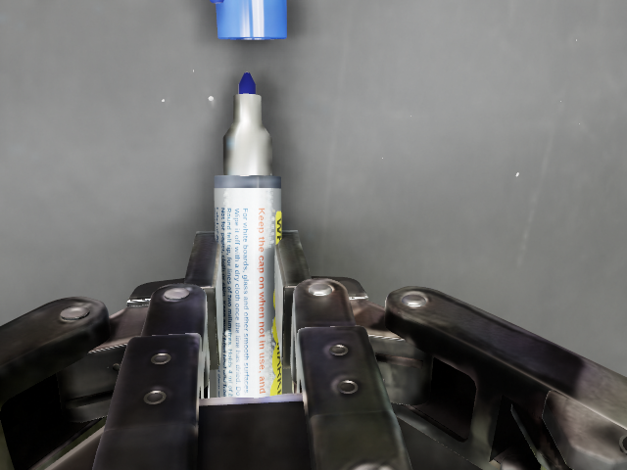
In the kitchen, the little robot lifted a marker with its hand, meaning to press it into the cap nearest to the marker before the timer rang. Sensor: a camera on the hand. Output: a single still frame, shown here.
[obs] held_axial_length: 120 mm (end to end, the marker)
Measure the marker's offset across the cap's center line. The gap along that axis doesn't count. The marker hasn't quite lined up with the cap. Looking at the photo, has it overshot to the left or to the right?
It has overshot to the left.
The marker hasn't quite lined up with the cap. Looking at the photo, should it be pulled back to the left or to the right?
It should be pulled back to the right.
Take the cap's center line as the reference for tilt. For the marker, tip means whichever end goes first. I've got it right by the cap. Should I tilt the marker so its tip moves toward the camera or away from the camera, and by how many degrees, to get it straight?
Tip toward the camera, 14.0°
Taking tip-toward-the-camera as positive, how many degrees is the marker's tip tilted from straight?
-14.0 degrees
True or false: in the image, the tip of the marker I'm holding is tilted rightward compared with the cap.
True
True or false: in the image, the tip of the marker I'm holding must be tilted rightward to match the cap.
False
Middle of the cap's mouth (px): [252, 38]
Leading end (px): [247, 72]
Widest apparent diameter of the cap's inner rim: 51 px
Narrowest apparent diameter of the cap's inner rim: 1 px
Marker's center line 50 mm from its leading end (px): [248, 260]
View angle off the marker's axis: 78.0°
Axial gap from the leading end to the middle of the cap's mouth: 8.2 mm
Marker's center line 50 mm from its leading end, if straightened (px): [254, 249]
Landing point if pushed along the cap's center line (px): [245, 39]
